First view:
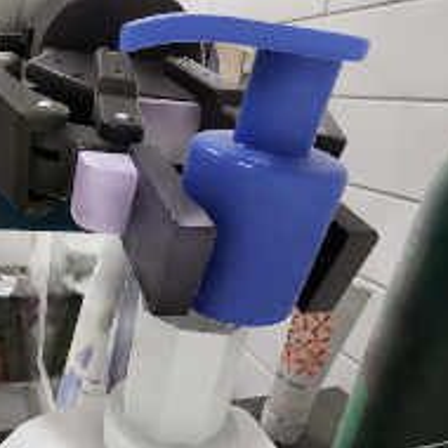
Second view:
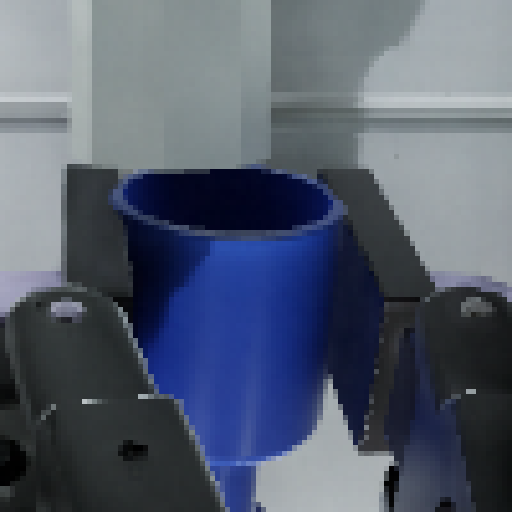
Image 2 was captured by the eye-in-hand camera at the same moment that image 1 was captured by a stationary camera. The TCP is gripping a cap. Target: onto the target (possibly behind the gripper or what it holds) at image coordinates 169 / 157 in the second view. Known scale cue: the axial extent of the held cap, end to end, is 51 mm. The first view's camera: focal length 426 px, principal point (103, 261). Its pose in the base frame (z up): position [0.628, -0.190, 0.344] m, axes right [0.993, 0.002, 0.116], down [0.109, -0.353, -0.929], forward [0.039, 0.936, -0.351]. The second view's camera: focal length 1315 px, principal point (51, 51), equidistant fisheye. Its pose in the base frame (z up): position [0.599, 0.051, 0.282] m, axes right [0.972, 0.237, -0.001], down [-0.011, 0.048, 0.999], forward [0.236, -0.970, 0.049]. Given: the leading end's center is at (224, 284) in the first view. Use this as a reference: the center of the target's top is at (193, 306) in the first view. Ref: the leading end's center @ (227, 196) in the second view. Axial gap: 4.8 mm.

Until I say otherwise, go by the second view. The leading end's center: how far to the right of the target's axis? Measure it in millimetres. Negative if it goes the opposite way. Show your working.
Leading end at (227, 196), target at (169, 157)
Gap along the axis ≈ 4.8 mm
Pushed straight on, it lands at (228, 158)
Its miss has a component of 59.1 px to the right
Scale that way ≈ 7.97 px/mm
Offset = 59.1 / 7.97 = 7.4 mm
=> 7.4

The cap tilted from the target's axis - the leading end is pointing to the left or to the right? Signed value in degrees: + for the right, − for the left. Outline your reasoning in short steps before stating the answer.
Leading end at (227, 196)
30 mm back along its center line: (211, 408)
If it were straight, that would be at (222, 423)
The difference has a component of 10.1 px to the left
At about 7.6 px/mm, that's 10.1 / 7.6 = 1.3 mm
Its back end leans asin(1.3 / 30) = 2° that way, so its leading end points to the right
=> 2

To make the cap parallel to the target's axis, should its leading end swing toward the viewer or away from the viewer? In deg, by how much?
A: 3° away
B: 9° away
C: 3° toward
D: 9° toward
B
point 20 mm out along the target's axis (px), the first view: (211, 220)
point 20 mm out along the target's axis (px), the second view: (167, 312)
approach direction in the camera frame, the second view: [0.00, -1.00, -0.05]
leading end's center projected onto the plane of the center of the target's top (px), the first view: (220, 303)

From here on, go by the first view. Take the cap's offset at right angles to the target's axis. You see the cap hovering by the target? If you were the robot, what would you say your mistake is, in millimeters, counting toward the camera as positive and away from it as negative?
-4.9 mm

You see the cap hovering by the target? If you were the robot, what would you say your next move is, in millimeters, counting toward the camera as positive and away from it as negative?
+4.9 mm
